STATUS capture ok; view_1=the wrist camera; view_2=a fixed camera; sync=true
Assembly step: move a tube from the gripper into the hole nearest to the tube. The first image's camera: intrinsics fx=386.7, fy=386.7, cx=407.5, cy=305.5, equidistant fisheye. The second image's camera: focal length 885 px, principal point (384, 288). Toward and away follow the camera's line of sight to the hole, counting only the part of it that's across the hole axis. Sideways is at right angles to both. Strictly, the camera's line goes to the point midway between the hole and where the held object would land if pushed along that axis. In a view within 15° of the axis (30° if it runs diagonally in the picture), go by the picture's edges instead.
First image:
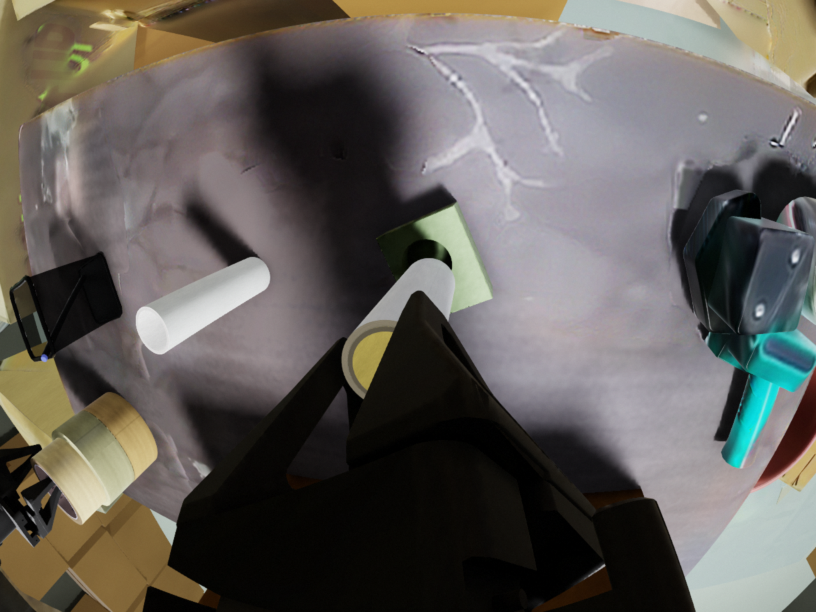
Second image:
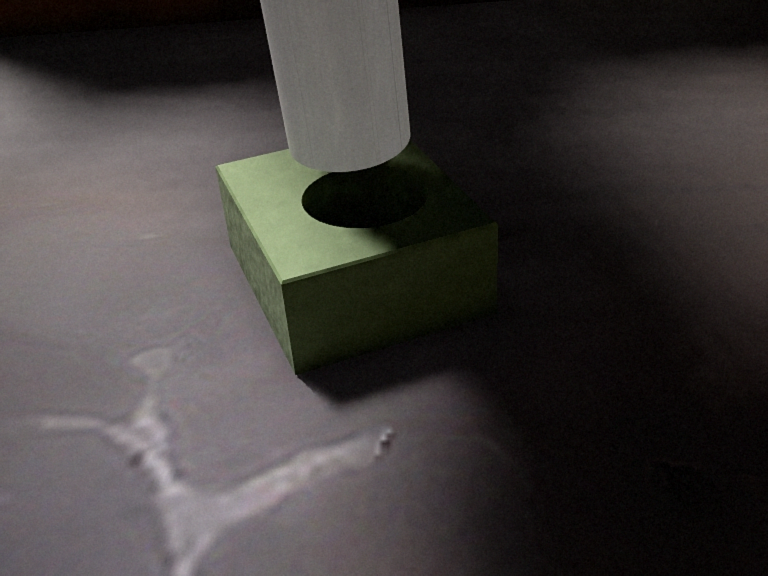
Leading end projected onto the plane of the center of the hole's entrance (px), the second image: (353, 178)
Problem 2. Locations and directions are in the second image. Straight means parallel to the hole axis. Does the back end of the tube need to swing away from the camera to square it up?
Yes
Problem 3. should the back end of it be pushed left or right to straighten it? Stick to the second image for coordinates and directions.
right
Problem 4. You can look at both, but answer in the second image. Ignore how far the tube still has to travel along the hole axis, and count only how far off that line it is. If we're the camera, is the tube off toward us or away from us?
away from us
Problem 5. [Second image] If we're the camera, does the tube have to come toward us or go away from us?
toward us
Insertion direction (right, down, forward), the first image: [0.20, -0.34, 0.92]
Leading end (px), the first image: (429, 283)
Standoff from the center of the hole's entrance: 0.011 m
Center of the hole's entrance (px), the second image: (364, 194)
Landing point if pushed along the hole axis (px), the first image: (432, 278)
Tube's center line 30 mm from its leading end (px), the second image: (332, 17)
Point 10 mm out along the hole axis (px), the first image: (423, 268)
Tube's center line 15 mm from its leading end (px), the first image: (426, 289)
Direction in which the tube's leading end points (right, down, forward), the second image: [0.10, 0.77, 0.63]
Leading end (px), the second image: (349, 139)
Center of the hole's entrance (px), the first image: (426, 264)
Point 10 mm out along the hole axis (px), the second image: (361, 156)
